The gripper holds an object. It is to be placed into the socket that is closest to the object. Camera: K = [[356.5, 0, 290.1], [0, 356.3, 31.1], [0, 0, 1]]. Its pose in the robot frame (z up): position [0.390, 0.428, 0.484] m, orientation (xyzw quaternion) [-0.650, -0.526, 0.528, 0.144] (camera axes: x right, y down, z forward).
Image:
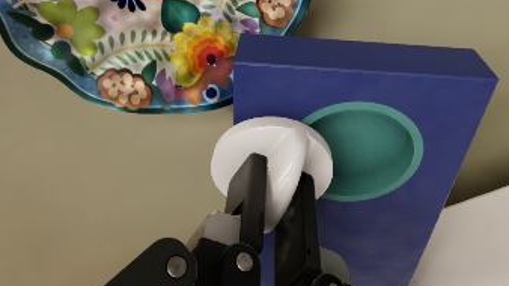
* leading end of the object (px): (272, 162)
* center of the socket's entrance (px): (352, 156)
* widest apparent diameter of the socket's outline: 122 px
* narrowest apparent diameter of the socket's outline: 86 px
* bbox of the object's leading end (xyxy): [213, 116, 331, 201]
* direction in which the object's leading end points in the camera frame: [0.00, -0.47, 0.89]
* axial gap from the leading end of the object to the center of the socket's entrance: 2.0 mm
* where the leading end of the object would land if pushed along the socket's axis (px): (272, 158)
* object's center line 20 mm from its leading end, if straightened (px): (269, 204)

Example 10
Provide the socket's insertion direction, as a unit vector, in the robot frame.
[-0.99, -0.12, 0.00]

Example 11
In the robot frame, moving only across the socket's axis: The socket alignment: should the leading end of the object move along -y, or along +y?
+y

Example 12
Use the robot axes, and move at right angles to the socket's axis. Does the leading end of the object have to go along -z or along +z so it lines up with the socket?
-z

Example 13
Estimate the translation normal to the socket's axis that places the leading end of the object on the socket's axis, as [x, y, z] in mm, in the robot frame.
[-3.7, 29.7, -16.9]
